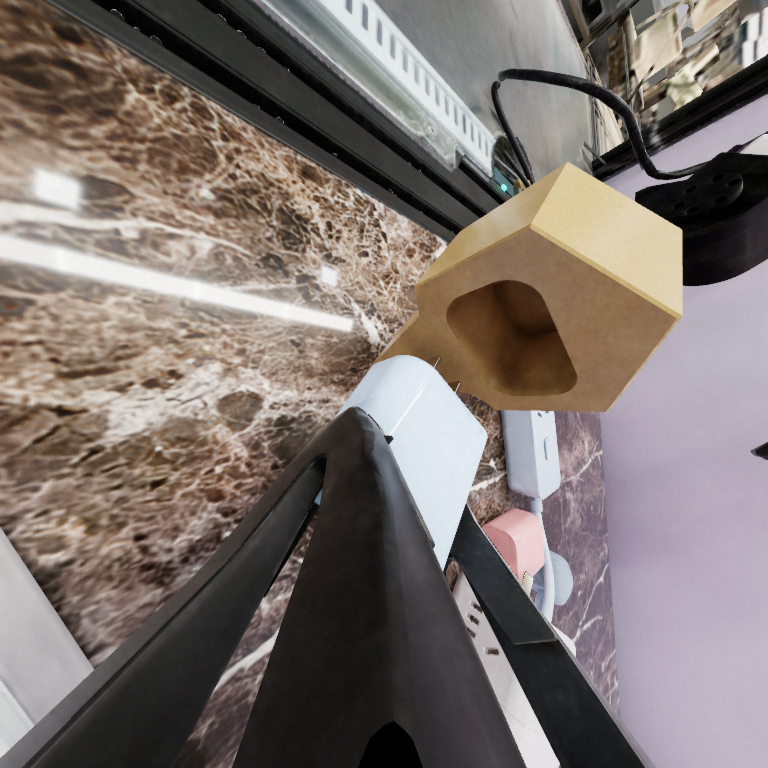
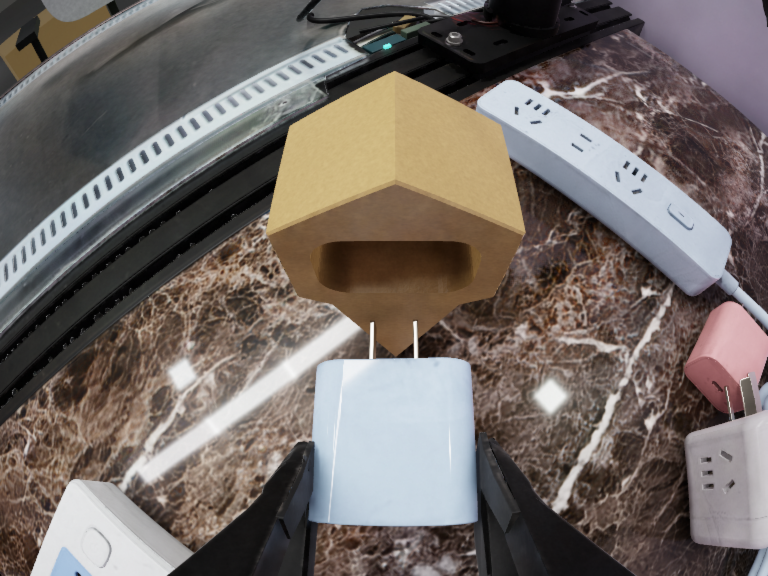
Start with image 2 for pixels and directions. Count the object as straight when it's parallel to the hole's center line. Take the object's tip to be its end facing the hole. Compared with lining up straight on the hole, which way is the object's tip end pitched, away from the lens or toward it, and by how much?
Away from the lens, 4°

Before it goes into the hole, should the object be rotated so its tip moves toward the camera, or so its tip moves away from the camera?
It should be rotated so its tip moves toward the camera.

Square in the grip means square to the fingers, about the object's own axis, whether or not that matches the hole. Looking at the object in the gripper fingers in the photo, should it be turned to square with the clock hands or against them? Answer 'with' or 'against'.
with

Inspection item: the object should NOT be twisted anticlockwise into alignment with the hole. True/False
True

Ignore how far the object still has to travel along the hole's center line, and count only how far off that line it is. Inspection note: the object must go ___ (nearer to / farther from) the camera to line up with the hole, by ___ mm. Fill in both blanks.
Nearer to, 20.6 mm

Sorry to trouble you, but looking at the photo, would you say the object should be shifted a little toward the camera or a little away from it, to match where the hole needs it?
toward

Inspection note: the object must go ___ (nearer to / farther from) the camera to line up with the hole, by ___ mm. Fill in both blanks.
Nearer to, 20.6 mm
